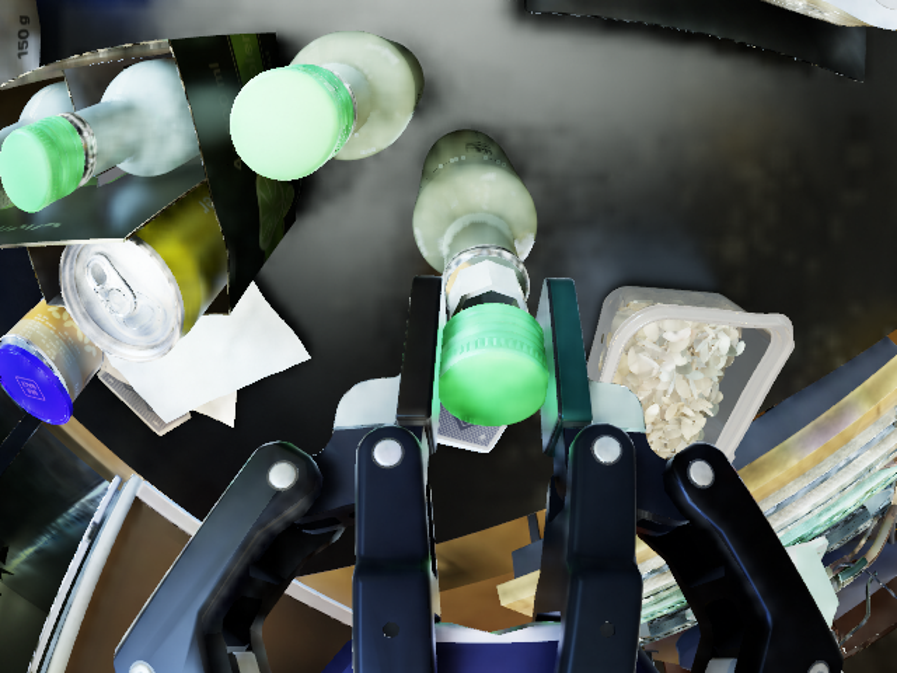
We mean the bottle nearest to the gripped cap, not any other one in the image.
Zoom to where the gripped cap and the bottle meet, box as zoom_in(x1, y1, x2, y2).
zoom_in(390, 250, 580, 440)
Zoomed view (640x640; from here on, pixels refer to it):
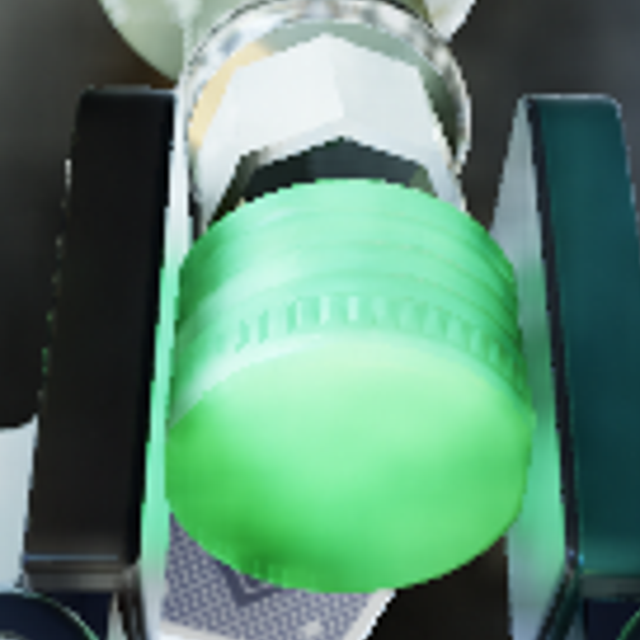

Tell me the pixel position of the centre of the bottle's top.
(337, 238)

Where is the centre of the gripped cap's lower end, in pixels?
(343, 309)

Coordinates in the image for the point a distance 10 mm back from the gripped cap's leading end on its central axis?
(347, 406)

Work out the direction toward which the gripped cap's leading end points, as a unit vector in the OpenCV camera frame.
[0.04, -0.65, 0.76]

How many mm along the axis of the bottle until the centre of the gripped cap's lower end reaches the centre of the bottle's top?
7 mm

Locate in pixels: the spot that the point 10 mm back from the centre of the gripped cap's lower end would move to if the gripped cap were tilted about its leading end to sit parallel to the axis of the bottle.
(355, 395)

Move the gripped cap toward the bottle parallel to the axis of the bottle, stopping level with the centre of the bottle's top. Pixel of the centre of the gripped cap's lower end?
(336, 259)

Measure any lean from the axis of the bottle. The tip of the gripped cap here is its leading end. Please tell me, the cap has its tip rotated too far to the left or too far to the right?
Too far to the right.

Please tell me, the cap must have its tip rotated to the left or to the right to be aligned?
To the left.

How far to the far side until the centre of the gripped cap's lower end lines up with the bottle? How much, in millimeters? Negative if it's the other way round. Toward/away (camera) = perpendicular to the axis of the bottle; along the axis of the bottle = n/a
-2

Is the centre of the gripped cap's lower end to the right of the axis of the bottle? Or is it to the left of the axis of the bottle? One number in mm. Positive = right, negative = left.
0

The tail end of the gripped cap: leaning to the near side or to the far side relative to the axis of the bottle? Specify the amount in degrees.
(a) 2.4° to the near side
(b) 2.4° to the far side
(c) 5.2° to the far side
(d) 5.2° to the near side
c

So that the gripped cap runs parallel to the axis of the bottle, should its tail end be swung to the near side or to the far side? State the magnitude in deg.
near side, 5.2°
